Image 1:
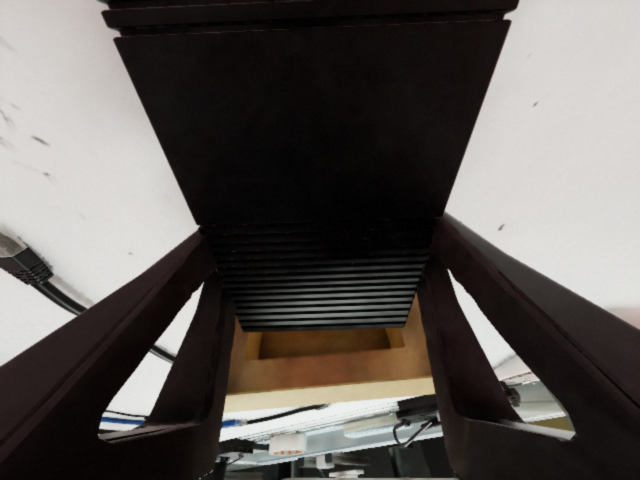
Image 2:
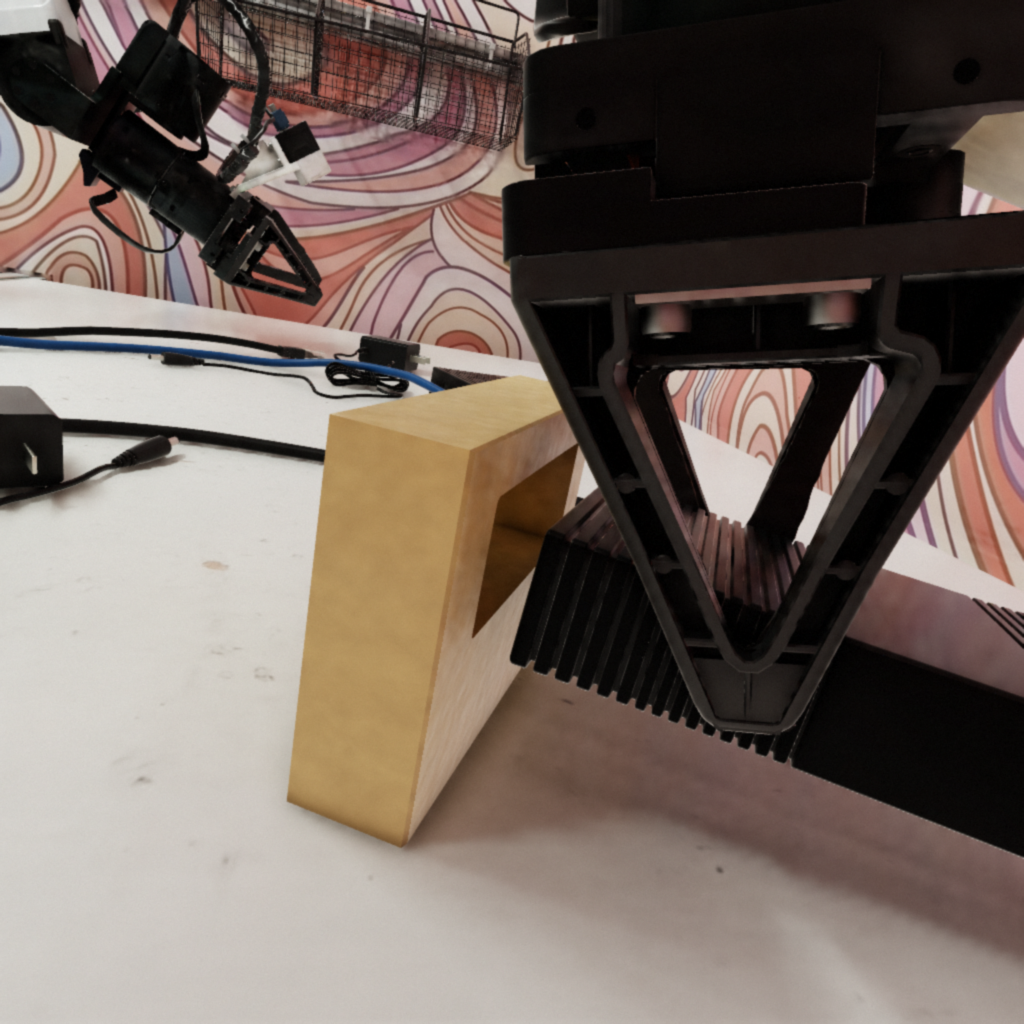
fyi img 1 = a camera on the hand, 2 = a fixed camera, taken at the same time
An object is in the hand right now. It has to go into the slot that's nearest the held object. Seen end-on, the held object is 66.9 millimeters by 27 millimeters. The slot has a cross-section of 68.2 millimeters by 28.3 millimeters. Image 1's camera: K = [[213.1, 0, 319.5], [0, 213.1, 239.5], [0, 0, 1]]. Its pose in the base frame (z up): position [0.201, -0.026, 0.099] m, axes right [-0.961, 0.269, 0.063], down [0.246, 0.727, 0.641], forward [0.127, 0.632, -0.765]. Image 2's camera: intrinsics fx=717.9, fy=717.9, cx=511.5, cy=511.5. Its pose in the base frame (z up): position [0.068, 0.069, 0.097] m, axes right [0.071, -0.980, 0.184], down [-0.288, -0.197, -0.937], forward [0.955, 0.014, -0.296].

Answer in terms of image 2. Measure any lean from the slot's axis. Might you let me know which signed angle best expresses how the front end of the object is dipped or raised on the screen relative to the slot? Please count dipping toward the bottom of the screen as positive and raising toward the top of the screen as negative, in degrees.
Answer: -3°
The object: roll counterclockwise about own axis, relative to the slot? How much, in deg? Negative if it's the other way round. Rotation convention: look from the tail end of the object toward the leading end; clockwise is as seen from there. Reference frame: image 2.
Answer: -3
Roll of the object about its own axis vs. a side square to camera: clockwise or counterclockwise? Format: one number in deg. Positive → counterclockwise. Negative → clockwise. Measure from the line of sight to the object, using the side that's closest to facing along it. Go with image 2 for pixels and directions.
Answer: +17
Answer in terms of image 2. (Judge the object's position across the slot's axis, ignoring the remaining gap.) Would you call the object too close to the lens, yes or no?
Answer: No
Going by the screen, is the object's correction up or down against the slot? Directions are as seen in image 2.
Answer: The correction is up on the screen.
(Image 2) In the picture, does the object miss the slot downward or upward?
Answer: It misses downward in the picture.
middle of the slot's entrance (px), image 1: [323, 322]
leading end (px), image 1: [322, 304]
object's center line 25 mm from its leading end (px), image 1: [321, 264]
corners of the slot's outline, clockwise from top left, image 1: [254, 302], [386, 291], [406, 347], [243, 361]
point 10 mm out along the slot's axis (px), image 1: [322, 310]
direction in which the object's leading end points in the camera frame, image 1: [0.03, 0.80, 0.60]
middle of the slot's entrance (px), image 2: [534, 524]
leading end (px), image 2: [563, 552]
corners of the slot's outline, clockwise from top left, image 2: [498, 497], [579, 441], [557, 540], [471, 640]
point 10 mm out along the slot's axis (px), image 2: [577, 535]
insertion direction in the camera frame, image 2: [-0.94, -0.26, 0.23]
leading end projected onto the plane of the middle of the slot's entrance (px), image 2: [530, 543]
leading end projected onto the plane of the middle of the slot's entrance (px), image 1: [323, 313]
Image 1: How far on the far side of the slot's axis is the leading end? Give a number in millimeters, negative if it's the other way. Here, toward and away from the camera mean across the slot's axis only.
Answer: +4.5
